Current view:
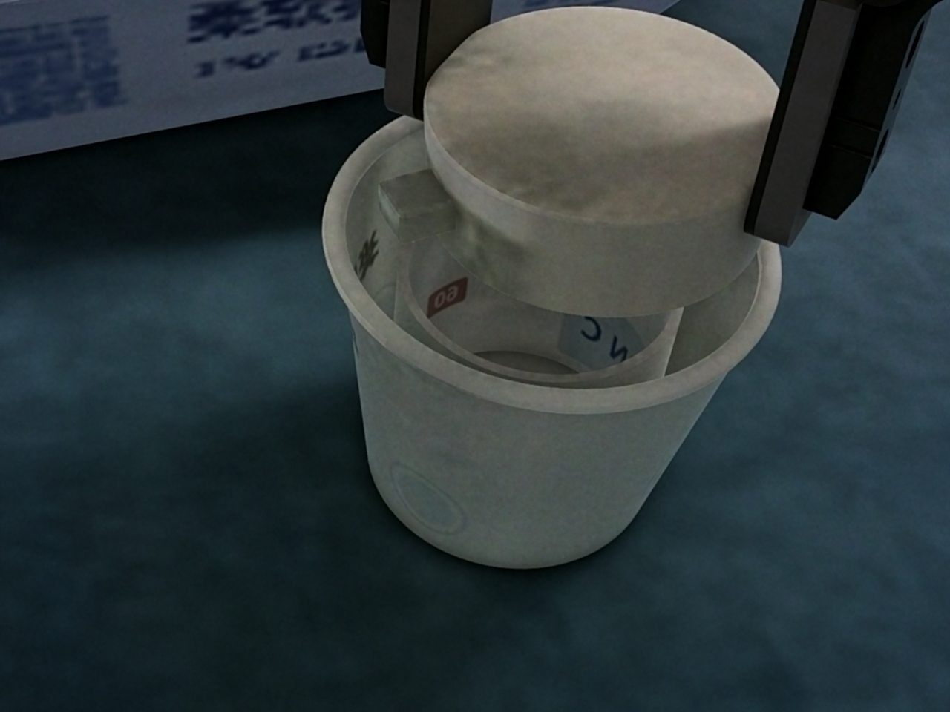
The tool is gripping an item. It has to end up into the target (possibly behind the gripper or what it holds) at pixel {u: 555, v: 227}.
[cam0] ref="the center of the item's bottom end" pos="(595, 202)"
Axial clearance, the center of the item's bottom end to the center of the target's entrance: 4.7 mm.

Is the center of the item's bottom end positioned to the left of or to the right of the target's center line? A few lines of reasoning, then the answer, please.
Bottom at (595, 202), target at (555, 227)
Gap along the axis ≈ 4.7 mm
Pushed straight in, it lands at (590, 224)
Its miss has a component of 34.4 px to the right
Scale that way ≈ 6.27 px/mm
Offset = 34.4 / 6.27 = 5.5 mm
Answer: right

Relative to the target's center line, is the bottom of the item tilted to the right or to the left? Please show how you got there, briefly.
Bottom at (595, 202)
10 mm back along its center line: (601, 151)
If it were straight, that would be at (605, 152)
The difference has a component of 4.3 px to the left
At about 6.56 px/mm, that's 4.3 / 6.56 = 0.7 mm
Its back end leans asin(0.7 / 10) = 4° that way, so its bottom points to the right
Answer: right

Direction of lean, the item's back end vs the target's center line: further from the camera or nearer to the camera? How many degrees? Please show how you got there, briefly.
If it were straight, the item would be seen about 50° from end-on
It's seen about 51° from end-on
Its back end leans 51 - 50 = 1° further from the camera, so its bottom points nearer to the camera
Answer: 1° further

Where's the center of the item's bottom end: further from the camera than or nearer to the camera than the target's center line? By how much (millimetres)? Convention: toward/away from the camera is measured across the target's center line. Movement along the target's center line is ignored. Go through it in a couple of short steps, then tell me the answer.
Bottom at (595, 202), target at (555, 227)
Gap along the axis ≈ 4.7 mm
Pushed straight in, it lands at (590, 224)
Its miss has a component of 10.0 px further from the camera
Scale that way ≈ 4.14 px/mm
Offset = 10.0 / 4.14 = 2.4 mm
Answer: 2.4 mm further

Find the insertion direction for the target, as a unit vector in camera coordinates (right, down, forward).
[-0.10, 0.67, 0.73]

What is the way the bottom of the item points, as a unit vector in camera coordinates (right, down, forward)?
[-0.03, 0.70, 0.71]
